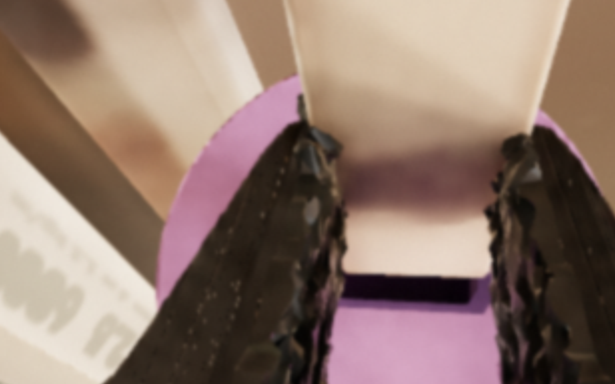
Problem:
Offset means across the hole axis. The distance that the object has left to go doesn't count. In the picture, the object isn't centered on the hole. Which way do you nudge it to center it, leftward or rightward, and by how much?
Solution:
Leftward, 4 mm

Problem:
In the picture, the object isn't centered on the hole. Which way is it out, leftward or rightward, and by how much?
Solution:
Rightward, 4 mm

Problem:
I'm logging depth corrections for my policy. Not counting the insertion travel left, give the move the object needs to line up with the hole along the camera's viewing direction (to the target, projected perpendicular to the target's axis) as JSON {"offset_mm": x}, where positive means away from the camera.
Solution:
{"offset_mm": 3}

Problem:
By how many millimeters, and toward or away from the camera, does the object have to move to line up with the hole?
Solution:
3 mm away from the camera.
